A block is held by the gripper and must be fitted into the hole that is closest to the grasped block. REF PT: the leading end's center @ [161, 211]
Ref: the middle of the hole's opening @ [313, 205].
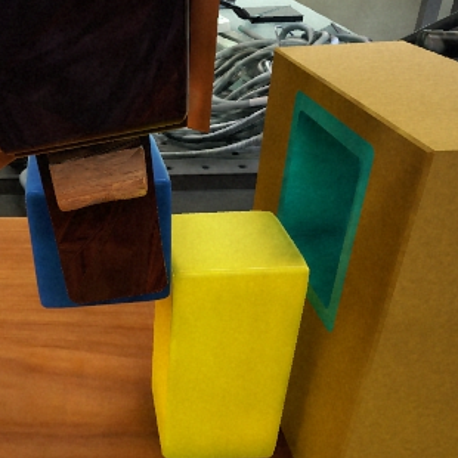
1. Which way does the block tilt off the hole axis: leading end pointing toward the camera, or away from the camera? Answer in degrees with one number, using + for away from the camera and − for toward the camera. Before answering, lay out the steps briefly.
If it were straight, the block would be seen about 82° from end-on
It's seen about 82° from end-on
Its rear end leans 82 - 82 = 0°
Final answer: 0
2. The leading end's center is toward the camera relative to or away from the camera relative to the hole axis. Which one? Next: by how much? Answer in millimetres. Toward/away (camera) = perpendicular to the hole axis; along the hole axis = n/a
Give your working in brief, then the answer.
Leading end at [161, 211], hole at [313, 205]
Gap along the axis ≈ 35.1 mm
Pushed straight in, it lands at [313, 205]
Its miss has a component of 0.6 px toward the camera
Scale that way ≈ 1.74 px/mm
Offset = 0.6 / 1.74 = 0.3 mm
Final answer: 0.3 mm toward
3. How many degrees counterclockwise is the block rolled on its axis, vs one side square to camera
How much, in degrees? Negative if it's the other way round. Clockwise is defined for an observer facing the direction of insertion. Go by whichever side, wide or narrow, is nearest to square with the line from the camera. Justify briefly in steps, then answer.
Across its leading end, its midline runs from [161, 265] to [161, 150]
Square to the camera, that would run from [166, 276] to [156, 146]
So it's rolled about 29° clockwise
Final answer: -29
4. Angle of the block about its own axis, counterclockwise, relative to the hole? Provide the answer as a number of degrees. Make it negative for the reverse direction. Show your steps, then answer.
Across its leading end, its midline runs from [161, 265] to [161, 150]
Matched to the hole, that would run from [162, 267] to [161, 149]
So it's rolled about 2° clockwise
Final answer: -2
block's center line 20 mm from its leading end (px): [77, 219]
